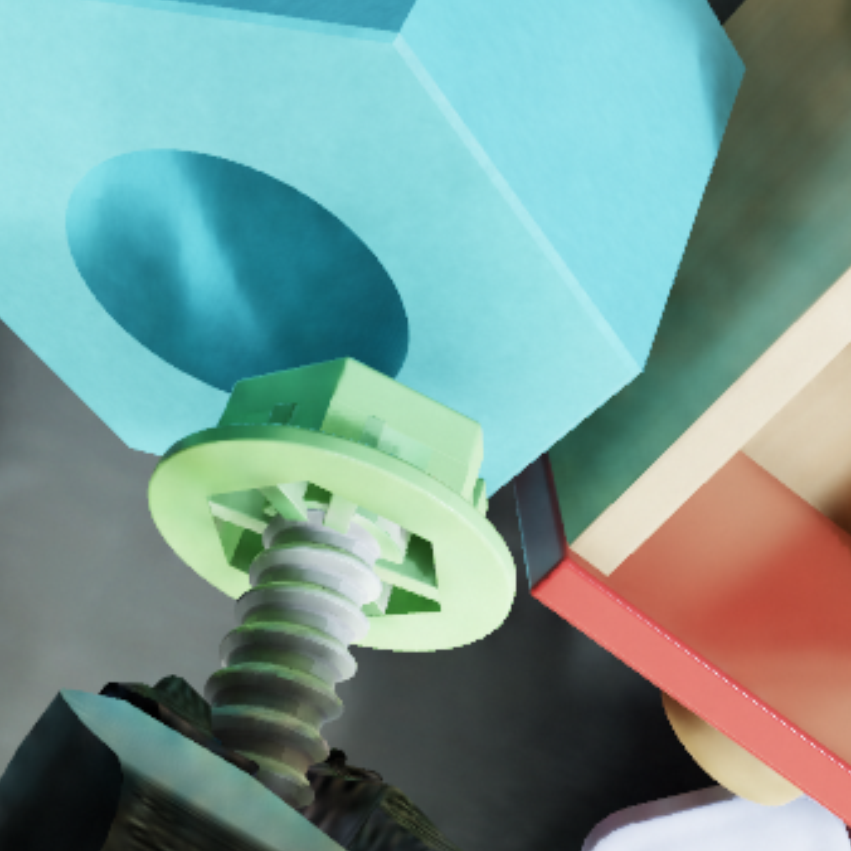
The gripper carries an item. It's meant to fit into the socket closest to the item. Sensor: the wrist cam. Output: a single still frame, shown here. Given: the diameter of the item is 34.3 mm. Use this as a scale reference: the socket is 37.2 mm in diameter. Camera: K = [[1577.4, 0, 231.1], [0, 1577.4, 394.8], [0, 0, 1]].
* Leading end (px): (364, 441)
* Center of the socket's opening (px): (232, 289)
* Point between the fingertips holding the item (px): (220, 758)
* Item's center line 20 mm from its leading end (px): (300, 623)
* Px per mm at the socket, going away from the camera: 5.8
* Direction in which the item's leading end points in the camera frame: [0.33, -0.79, 0.53]
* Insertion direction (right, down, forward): [0.39, -0.76, 0.52]
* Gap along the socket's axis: 11 mm
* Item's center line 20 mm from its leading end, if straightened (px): (285, 616)
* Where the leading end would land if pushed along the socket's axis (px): (403, 355)
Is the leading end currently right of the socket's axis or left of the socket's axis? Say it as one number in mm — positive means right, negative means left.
18
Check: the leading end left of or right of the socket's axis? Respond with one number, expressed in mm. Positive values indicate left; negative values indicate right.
-18
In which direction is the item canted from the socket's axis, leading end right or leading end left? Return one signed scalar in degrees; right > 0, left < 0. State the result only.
-4.1
